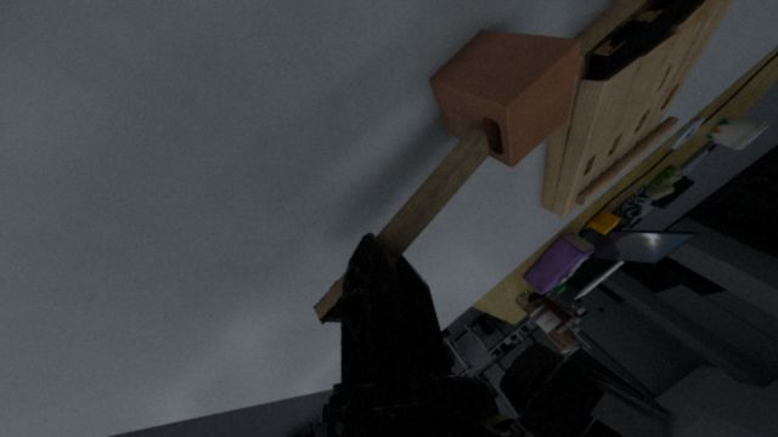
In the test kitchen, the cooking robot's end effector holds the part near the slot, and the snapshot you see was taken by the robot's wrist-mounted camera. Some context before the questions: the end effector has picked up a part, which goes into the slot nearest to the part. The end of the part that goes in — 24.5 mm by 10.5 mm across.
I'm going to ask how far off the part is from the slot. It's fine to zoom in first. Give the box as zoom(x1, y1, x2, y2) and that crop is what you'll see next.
zoom(320, 80, 530, 290)
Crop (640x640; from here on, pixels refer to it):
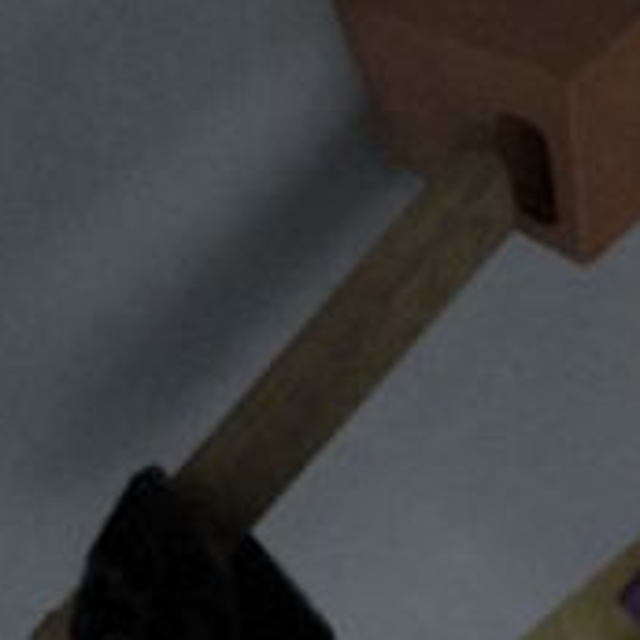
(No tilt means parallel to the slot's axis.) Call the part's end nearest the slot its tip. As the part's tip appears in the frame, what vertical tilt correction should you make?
Tip tilted down
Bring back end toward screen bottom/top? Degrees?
Toward screen top, 7°
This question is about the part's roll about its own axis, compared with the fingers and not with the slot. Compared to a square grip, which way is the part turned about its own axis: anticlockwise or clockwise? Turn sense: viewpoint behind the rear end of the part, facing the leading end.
clockwise
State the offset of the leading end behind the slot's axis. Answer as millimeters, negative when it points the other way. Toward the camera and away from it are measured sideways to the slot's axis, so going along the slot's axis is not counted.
11
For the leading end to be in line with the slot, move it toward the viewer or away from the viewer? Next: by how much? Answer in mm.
11 mm toward
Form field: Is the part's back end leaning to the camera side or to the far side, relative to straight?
The back end leans 2° to the camera side.
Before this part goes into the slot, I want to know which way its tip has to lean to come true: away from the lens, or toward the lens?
Toward the lens
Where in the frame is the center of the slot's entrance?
(527, 173)
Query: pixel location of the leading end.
(492, 185)
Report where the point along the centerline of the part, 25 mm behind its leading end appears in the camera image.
(407, 282)
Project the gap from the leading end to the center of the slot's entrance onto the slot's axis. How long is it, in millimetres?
1 mm
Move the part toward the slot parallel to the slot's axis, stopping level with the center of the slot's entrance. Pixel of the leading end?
(496, 181)
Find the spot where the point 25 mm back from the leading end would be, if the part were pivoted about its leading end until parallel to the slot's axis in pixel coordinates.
(395, 272)
